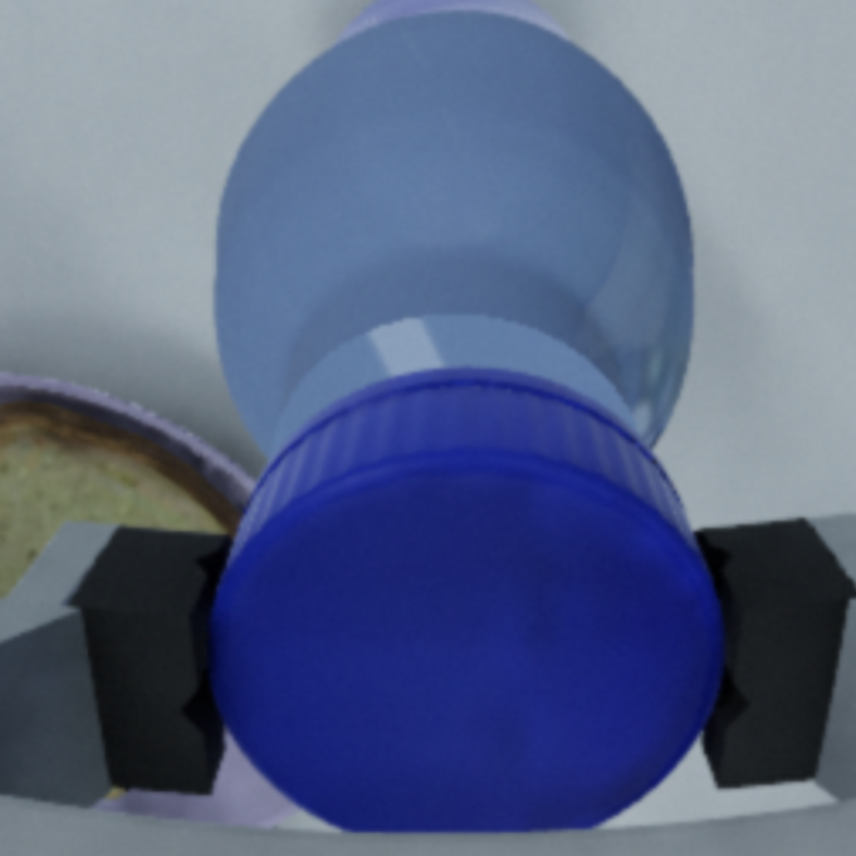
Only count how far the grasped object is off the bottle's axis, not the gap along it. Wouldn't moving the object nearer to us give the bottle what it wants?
Yes
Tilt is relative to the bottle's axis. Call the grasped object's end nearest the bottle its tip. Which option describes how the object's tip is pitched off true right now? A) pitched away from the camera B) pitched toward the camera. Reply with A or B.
A
